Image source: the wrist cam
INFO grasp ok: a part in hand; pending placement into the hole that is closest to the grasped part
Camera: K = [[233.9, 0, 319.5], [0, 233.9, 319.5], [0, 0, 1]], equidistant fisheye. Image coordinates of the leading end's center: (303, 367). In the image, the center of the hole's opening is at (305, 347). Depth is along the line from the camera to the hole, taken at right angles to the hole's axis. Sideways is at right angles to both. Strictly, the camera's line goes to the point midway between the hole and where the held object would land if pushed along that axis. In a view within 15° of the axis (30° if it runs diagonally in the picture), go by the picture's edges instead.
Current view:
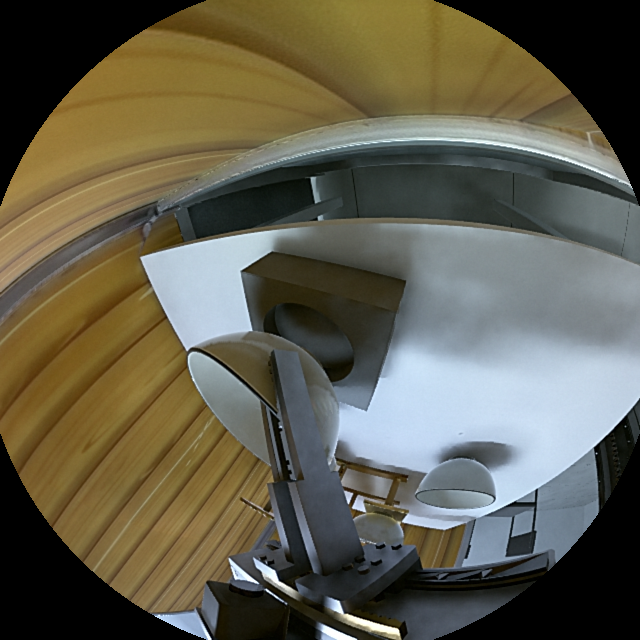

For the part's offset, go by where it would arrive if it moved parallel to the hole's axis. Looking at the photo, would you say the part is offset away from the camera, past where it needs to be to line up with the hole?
Yes
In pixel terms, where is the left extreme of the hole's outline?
(264, 317)
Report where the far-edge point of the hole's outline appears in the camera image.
(290, 368)
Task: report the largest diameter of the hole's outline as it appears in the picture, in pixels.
103 px
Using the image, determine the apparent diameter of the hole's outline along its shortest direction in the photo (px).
63 px
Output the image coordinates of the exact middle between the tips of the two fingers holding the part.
(276, 362)
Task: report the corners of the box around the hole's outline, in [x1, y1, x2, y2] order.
[263, 302, 353, 382]
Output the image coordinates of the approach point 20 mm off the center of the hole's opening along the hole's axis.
(292, 364)
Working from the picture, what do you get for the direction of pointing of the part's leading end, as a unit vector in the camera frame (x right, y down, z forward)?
[0.54, -0.47, 0.70]
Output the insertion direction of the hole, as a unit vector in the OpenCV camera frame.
[0.43, -0.56, 0.70]
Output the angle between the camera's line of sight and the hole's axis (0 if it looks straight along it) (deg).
53 deg
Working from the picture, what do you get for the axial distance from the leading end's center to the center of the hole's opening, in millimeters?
11 mm
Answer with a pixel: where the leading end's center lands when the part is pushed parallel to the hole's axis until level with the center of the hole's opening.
(310, 357)
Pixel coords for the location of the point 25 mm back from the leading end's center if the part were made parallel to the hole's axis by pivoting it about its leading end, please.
(286, 391)
